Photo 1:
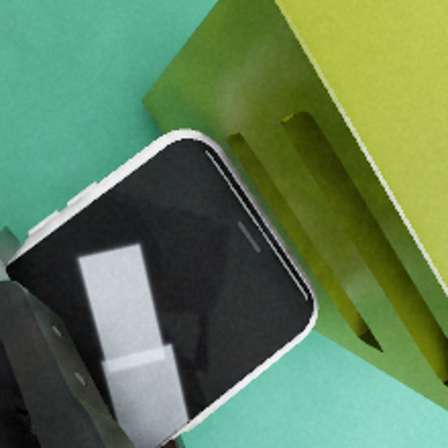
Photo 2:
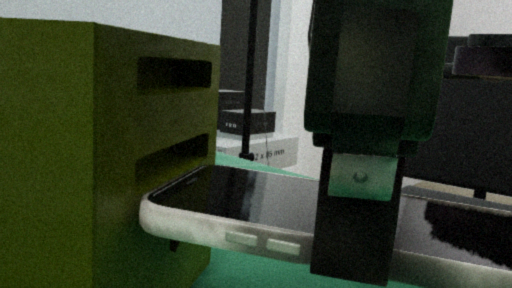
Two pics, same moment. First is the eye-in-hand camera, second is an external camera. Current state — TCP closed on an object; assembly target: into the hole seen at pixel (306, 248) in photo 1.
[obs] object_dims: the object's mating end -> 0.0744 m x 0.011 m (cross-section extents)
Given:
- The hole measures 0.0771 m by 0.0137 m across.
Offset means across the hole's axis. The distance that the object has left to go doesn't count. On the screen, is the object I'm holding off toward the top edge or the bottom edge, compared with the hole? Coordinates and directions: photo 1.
top
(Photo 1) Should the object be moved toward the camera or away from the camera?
toward the camera
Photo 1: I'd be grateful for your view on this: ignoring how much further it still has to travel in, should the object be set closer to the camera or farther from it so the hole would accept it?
closer
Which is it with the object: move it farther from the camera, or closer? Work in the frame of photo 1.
Move it closer to the camera, 5.4 mm.
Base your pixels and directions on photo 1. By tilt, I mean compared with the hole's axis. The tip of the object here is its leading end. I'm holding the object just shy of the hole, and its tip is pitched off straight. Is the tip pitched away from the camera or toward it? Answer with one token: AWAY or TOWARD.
TOWARD
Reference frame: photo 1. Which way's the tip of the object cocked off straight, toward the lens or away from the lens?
Toward
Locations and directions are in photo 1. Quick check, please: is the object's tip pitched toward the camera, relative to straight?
Yes
